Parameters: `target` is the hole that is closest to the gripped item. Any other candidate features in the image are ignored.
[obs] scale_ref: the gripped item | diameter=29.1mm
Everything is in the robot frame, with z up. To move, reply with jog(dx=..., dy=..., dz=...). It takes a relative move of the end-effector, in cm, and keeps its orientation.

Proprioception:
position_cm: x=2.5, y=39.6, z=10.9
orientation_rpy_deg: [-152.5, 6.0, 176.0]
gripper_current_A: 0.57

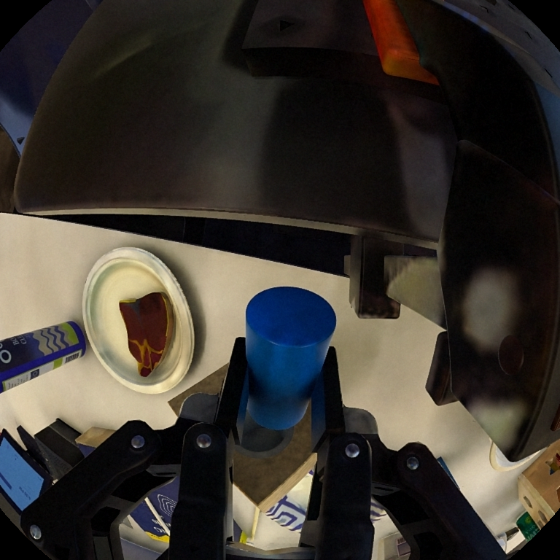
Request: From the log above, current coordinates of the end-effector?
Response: x=2.5, y=39.6, z=10.9
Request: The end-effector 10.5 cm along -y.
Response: jog(dx=0.0, dy=-10.5, dz=0.0)
